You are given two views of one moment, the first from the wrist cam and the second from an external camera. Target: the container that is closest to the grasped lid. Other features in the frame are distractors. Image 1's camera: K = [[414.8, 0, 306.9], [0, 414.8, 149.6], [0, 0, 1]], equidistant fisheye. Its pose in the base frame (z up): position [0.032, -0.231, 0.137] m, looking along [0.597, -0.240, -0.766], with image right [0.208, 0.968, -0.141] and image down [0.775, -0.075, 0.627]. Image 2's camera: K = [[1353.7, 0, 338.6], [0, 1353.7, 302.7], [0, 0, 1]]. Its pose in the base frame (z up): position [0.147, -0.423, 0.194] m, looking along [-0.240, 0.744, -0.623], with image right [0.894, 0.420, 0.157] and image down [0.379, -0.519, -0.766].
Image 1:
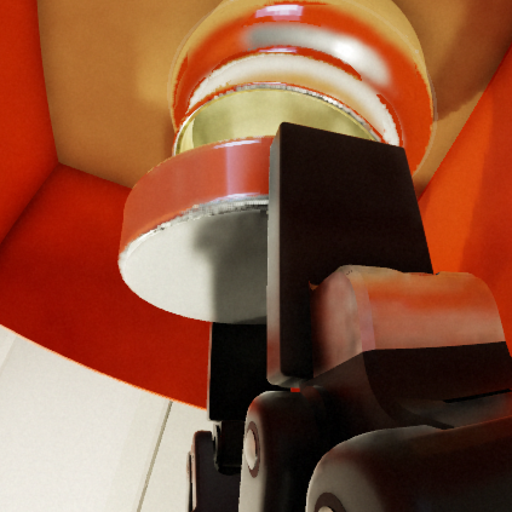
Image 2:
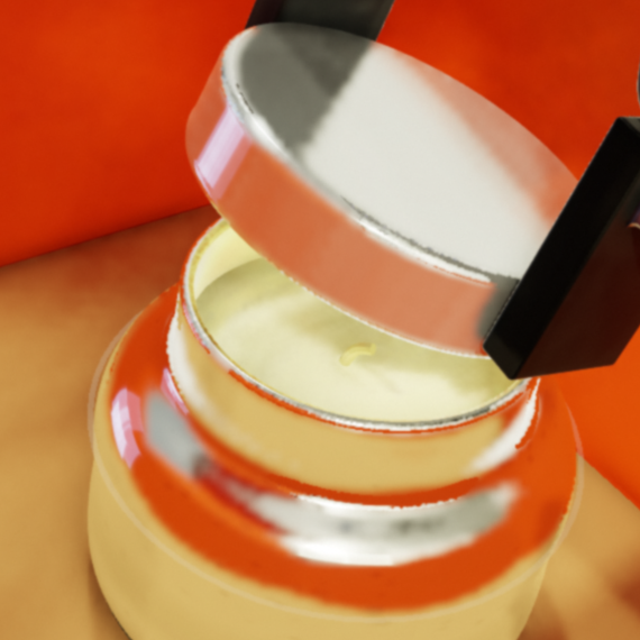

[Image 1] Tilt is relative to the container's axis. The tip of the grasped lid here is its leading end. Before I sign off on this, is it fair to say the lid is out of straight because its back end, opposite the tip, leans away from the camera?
Yes
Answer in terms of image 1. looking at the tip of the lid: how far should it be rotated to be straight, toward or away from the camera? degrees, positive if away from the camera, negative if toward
+7.5°
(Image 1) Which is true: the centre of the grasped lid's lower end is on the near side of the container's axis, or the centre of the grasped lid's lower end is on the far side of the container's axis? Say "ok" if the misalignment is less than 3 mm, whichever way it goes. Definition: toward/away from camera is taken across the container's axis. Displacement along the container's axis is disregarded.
ok
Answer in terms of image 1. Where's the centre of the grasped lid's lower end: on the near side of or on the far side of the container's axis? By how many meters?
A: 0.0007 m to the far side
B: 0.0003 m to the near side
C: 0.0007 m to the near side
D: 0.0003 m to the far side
C
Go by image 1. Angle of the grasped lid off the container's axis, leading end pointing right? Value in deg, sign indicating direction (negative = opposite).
-16.6
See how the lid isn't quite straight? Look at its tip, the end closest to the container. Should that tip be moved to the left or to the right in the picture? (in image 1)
Right
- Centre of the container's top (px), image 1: (279, 184)
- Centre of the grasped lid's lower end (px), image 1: (266, 228)
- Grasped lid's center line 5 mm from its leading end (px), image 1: (267, 248)
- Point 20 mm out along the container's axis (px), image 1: (262, 247)
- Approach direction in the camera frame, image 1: [0.14, -0.63, 0.77]
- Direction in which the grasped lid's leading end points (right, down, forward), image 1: [-0.11, -0.76, 0.64]
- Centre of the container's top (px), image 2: (367, 295)
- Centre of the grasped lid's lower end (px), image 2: (380, 214)
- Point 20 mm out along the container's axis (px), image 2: (391, 190)
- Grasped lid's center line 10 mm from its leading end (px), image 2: (412, 161)
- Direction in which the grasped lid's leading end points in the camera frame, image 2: [-0.45, 0.74, 0.50]
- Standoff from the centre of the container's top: 0.0152 m
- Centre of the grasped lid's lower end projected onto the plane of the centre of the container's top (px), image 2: (363, 292)
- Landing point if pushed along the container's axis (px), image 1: (278, 182)
